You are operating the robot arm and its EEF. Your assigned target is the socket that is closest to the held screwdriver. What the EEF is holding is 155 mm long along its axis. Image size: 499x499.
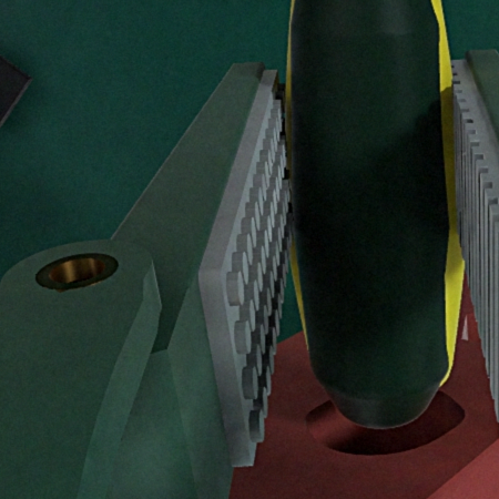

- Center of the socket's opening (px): (384, 416)
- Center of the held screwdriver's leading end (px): (383, 413)
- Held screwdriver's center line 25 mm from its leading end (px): (377, 276)
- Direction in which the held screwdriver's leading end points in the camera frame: [0.01, 0.90, 0.44]
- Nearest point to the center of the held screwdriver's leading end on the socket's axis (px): (382, 404)
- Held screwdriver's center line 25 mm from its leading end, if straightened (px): (367, 273)
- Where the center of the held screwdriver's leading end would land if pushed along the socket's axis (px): (384, 425)

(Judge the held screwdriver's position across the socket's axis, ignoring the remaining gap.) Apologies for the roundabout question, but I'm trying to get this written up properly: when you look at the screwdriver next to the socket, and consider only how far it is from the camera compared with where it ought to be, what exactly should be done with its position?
Move it farther from the camera

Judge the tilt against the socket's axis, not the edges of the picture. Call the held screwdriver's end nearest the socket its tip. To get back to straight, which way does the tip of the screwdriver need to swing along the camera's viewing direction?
Toward the camera

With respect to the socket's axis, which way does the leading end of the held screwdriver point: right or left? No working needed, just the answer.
Left

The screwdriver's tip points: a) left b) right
a
